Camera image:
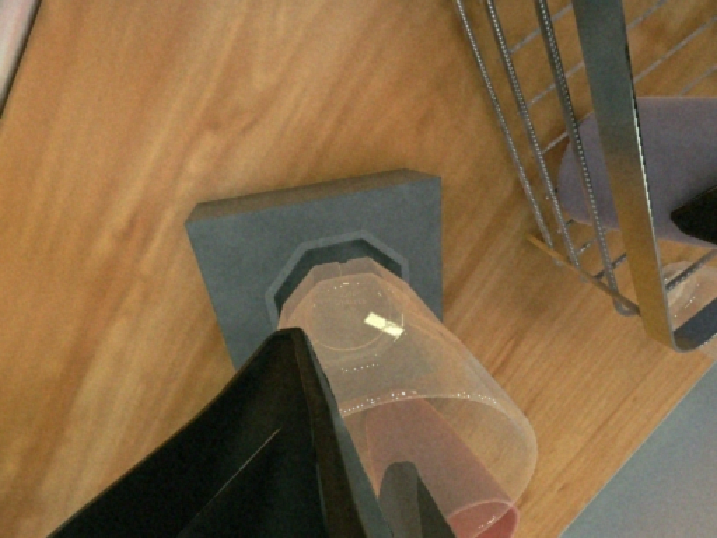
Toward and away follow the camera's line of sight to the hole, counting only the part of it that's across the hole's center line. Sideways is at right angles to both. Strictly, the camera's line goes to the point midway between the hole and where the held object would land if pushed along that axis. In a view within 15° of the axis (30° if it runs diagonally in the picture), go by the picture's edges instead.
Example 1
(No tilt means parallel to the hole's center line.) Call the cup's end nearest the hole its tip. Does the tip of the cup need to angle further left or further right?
Further left
